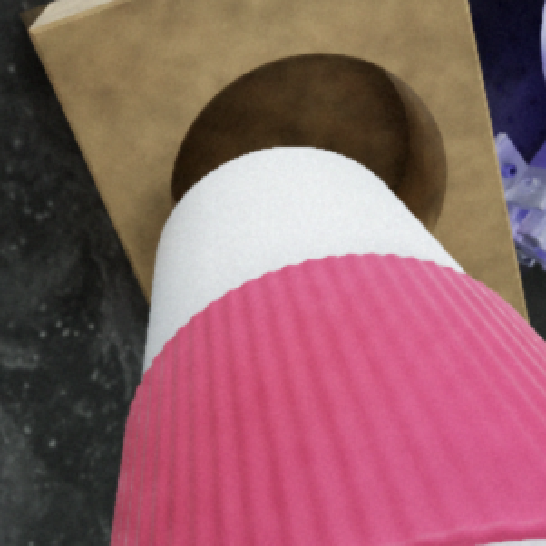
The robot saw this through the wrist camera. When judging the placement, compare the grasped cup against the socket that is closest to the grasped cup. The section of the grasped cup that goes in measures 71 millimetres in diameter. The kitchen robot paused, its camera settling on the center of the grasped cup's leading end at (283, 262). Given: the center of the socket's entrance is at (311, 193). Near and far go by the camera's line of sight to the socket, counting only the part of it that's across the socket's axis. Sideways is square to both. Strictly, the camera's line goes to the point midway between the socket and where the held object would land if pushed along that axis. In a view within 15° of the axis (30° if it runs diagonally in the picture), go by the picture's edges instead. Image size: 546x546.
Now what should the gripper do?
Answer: Tilt the grasped cup's rear end 2° right and 2° to the near side, pivoting on its leading end. Shift the grasped cup 14.5 mm right and 13.3 mm to the near side. Then guide it straight in.
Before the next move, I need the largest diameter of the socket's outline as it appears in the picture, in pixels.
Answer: 283 px
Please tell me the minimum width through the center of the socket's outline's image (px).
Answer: 253 px
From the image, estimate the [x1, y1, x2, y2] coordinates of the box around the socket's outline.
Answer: [170, 53, 446, 314]
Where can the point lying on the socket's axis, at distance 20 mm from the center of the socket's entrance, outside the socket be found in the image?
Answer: (330, 225)
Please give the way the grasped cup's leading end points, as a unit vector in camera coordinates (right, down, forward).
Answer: [-0.11, -0.41, 0.90]
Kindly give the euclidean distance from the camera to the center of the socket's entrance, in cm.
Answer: 19.2 cm
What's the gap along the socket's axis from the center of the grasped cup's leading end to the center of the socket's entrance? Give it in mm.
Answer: 2.8 mm
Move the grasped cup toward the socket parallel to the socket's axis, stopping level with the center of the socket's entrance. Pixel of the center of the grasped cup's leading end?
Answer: (281, 257)
